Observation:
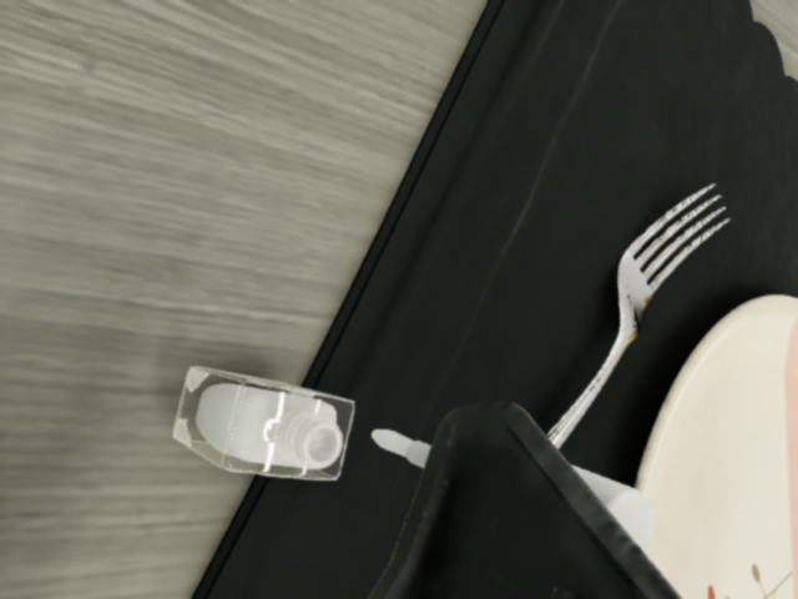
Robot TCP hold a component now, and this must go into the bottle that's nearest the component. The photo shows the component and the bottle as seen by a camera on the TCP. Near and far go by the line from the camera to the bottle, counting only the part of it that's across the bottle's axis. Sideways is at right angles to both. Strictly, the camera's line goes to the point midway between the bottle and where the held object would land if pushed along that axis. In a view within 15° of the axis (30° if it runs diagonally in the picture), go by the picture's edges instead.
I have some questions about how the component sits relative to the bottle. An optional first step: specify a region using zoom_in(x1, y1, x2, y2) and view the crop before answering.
zoom_in(270, 330, 460, 520)
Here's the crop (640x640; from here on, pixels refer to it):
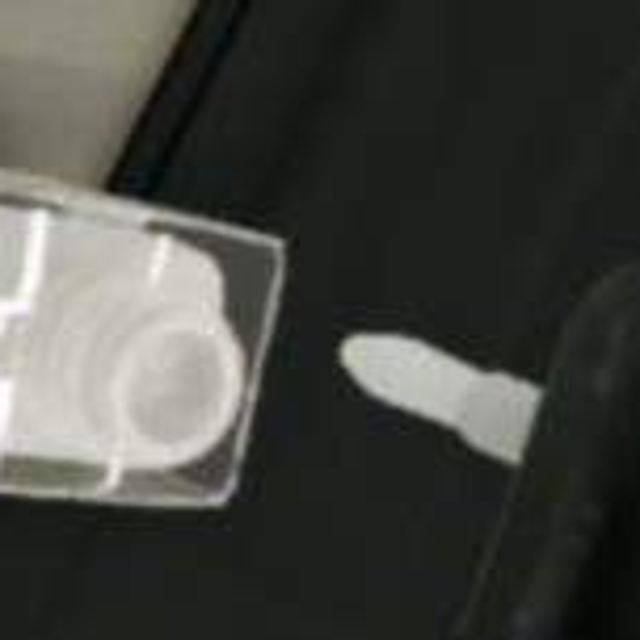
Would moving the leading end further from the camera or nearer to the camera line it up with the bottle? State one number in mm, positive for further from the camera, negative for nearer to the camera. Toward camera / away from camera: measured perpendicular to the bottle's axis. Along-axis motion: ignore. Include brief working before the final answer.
Leading end at (357, 351), bottle at (178, 388)
Gap along the axis ≈ 15.8 mm
Pushed straight in, it lands at (213, 302)
Its miss has a component of 2.4 px further from the camera
Scale that way ≈ 12.87 px/mm
Offset = 2.4 / 12.87 = 0.2 mm
So: -0.2
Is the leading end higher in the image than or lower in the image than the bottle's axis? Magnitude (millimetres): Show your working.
Leading end at (357, 351), bottle at (178, 388)
Gap along the axis ≈ 15.8 mm
Pushed straight in, it lands at (213, 302)
Its miss has a component of 92.1 px toward the top of the picture
Scale that way ≈ 15.86 px/mm
Offset = 92.1 / 15.86 = 5.8 mm
So: Higher, 5.8 mm
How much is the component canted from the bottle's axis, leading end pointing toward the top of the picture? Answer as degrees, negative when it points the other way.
3
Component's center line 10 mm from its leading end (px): (464, 399)
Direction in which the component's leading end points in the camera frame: [-0.62, -0.13, 0.77]
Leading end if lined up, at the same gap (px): (321, 444)
